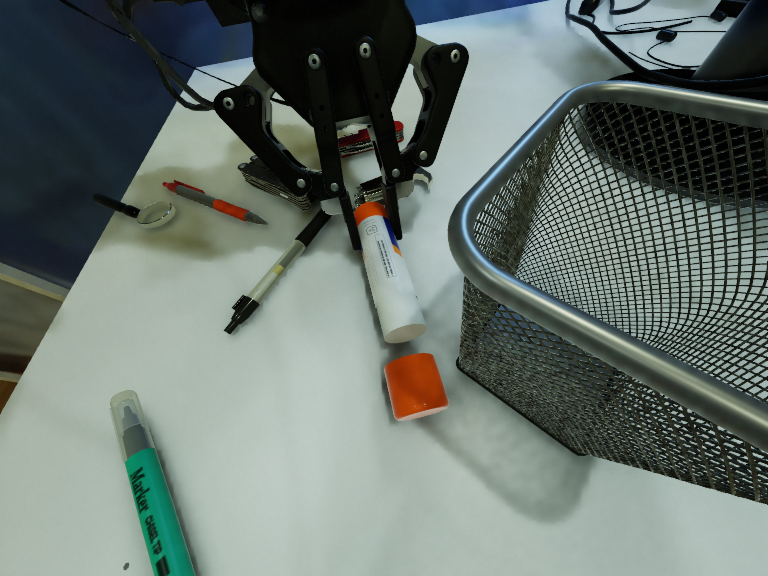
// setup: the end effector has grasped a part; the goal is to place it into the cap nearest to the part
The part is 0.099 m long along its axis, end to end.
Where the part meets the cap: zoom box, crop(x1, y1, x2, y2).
crop(320, 190, 510, 380)
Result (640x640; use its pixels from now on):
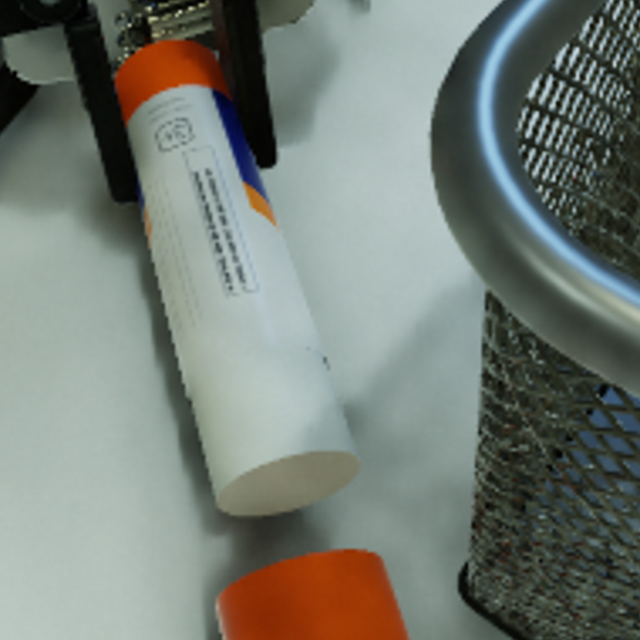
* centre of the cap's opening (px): (299, 583)
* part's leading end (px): (289, 485)
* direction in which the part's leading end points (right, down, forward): [0.23, 0.82, -0.52]
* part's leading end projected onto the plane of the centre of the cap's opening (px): (315, 576)
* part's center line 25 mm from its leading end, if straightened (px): (253, 360)
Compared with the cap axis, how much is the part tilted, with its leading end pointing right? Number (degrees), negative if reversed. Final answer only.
1
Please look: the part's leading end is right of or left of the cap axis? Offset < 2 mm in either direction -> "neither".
right
